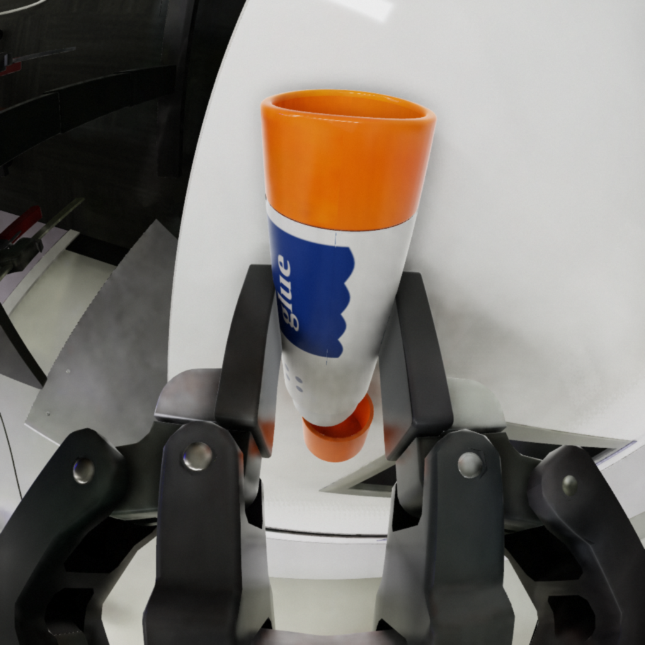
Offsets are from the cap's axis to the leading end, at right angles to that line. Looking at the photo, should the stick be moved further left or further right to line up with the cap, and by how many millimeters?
Further right, 4.9 mm

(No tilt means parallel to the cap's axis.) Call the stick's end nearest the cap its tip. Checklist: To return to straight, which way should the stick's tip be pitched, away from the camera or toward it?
The tip should be pitched 4° toward the camera.

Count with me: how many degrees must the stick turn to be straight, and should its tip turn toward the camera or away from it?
4 degrees, toward the camera.

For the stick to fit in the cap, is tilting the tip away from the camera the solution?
No
